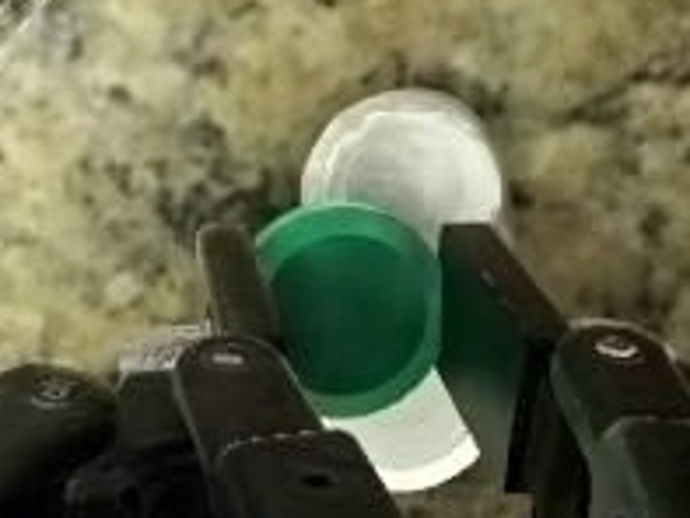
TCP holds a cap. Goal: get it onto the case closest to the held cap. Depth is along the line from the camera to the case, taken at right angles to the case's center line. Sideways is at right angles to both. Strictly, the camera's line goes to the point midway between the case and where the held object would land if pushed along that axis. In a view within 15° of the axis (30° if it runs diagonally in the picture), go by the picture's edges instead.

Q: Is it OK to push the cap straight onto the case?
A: No. Tilt the cap's back end 7° left and 3° away from the camera, pivoting on its leading end. Shift the cap 17.5 mm right and 6.1 mm towards the camera. Then push it straight on.

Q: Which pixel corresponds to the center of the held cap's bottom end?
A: [331, 303]

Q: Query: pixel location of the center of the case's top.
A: [411, 199]

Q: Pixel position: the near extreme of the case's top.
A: [373, 121]

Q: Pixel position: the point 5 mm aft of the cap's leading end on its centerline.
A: [338, 310]

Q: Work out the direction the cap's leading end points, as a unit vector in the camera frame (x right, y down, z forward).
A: [-0.04, -0.21, 0.98]

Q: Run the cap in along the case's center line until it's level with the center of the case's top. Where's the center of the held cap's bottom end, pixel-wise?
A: [325, 285]
